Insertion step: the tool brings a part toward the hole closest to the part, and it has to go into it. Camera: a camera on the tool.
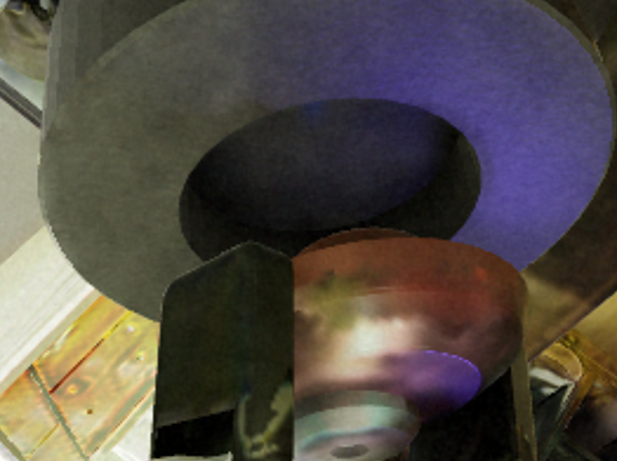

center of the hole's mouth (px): [330, 210]
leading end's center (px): [359, 268]
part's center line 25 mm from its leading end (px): [382, 412]
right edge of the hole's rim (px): [482, 182]
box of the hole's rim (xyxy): [179, 99, 481, 291]
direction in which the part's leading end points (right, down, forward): [-0.09, -0.85, 0.52]
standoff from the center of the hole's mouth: 14.6 mm
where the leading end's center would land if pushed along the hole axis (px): [346, 197]
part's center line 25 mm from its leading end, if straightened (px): [386, 411]
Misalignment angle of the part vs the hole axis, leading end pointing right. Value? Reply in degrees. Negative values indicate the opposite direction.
1
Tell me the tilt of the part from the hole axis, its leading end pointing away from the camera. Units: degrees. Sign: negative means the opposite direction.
0
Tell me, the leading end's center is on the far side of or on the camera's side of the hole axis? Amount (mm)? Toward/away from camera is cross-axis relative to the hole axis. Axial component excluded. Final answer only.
camera's side, 2.8 mm
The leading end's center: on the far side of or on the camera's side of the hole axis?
camera's side
